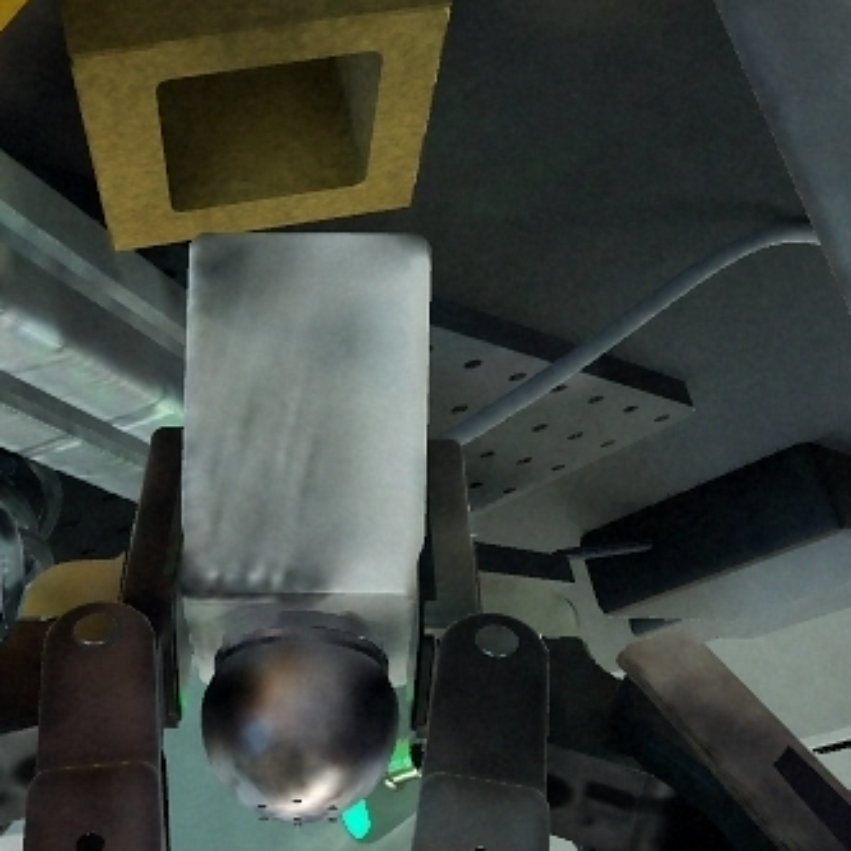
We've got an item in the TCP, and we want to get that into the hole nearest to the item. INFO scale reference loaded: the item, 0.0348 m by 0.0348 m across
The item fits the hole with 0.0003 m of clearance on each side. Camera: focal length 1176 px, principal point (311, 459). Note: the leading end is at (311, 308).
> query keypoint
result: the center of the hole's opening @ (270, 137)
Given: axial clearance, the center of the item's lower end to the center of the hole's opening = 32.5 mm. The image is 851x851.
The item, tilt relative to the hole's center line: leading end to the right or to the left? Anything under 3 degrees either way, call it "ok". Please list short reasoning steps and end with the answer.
Leading end at (311, 308)
50 mm back along its center line: (303, 597)
If it were straight, that would be at (382, 617)
The difference has a component of 69.9 px to the left
At about 7.32 px/mm, that's 69.9 / 7.32 = 9.5 mm
Its tail end leans asin(9.5 / 50) = 11° that way, so its leading end points to the right
Final answer: Right
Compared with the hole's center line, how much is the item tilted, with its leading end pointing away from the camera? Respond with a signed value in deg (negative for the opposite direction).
14
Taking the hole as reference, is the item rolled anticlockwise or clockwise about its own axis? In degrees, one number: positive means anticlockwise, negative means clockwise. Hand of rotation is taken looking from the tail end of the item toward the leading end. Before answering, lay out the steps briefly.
Across its leading end, its midline runs from (200, 307) to (422, 309)
Matched to the hole, that would run from (199, 305) to (422, 311)
So it's rolled about 2° anticlockwise
Final answer: 2
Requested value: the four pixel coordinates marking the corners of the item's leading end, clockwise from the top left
(189, 228), (430, 230), (415, 377), (209, 375)
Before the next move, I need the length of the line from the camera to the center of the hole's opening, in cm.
20.2 cm
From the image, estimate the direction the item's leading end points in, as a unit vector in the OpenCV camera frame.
[0.02, -0.83, 0.55]
